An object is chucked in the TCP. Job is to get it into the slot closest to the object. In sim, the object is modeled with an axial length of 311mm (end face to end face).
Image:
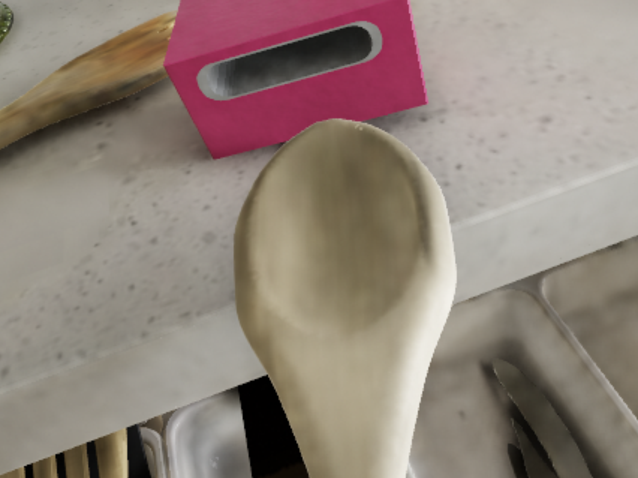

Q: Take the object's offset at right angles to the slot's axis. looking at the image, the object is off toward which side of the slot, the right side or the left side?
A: the right side
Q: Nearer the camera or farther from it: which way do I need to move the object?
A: Nearer the camera.
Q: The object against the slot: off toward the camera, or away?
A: away
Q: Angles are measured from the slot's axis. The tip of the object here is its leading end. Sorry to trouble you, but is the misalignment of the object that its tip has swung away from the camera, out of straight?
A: No
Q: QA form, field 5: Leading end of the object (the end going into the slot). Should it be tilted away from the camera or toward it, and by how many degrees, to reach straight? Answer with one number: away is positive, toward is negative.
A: 11°
